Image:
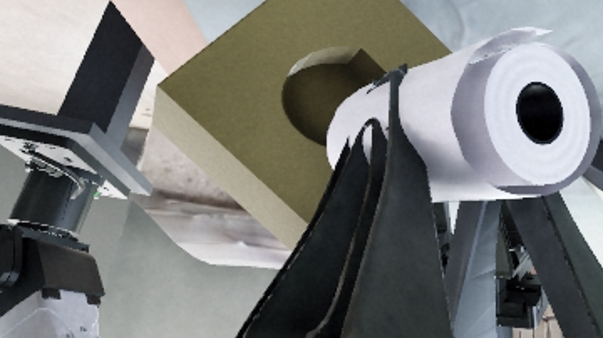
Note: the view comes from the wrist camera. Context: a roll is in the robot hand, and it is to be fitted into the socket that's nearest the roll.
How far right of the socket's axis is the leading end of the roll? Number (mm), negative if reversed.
+5.5
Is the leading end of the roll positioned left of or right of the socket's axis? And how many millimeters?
Right, 5.5 mm
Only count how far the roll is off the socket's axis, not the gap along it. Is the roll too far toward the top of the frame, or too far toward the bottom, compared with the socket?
Too far toward the bottom
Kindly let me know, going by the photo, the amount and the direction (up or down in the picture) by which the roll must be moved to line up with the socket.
Up, 21.6 mm
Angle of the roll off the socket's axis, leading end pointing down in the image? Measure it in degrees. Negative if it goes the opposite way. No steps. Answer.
-9
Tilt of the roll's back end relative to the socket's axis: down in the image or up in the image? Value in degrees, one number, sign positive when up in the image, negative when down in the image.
-9
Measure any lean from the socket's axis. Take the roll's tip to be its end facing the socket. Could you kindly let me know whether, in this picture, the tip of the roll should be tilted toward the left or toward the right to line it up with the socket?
The tip should be tilted toward the right.
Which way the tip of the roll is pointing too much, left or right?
It points too much to the left.
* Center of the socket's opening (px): [343, 98]
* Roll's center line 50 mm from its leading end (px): [510, 116]
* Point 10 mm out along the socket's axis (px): [354, 87]
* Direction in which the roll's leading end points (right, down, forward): [-0.50, 0.17, 0.85]
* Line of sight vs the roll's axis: 29°
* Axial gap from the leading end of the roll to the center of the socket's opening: 26.6 mm
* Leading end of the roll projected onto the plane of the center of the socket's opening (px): [356, 163]
